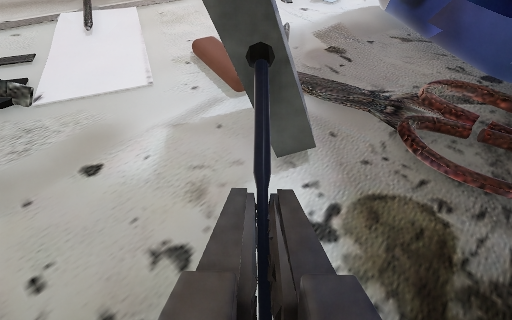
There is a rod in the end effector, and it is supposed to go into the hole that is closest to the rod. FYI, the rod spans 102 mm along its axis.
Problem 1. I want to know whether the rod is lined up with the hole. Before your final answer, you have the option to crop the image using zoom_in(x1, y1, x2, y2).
zoom_in(210, 20, 310, 120)
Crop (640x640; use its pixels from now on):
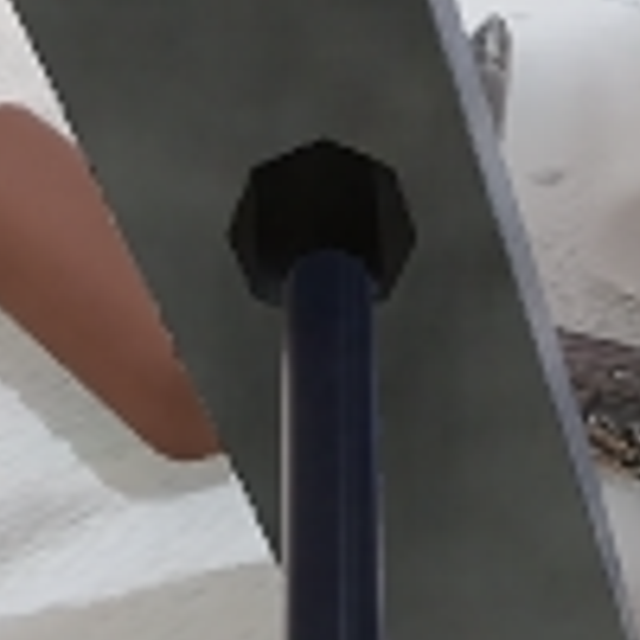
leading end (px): (329, 284)
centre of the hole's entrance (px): (321, 235)
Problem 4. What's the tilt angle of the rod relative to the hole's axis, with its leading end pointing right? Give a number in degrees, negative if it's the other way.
1
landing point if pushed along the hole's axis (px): (327, 243)
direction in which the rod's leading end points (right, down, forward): [0.00, -0.85, 0.52]
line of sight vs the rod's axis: 39°
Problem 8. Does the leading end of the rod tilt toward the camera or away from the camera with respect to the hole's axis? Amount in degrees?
toward, 13°
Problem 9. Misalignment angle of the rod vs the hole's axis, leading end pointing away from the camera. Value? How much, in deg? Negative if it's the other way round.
-13
